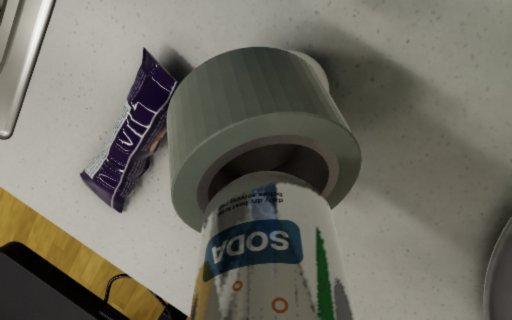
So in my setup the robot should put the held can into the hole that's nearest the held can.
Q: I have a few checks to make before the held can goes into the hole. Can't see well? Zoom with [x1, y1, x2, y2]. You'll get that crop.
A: [100, 20, 400, 320]
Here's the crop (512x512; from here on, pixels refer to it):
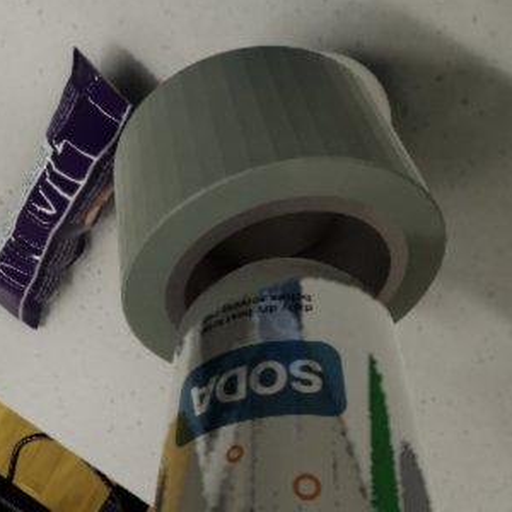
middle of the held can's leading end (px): (284, 319)
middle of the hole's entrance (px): (289, 288)
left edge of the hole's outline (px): (188, 317)
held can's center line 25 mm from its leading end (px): (288, 395)
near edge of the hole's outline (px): (270, 217)
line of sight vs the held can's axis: 47.1 deg
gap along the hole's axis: 10.0 mm
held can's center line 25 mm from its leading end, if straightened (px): (307, 400)

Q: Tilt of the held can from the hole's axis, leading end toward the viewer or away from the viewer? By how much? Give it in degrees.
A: 9.3 deg away

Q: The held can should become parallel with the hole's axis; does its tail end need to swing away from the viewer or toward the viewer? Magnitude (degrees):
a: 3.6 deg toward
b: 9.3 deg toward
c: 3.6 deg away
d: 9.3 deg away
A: d

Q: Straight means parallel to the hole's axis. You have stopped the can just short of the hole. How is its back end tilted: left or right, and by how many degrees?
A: Left, 9.5°
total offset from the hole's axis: 3.7 mm
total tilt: 13.3 deg
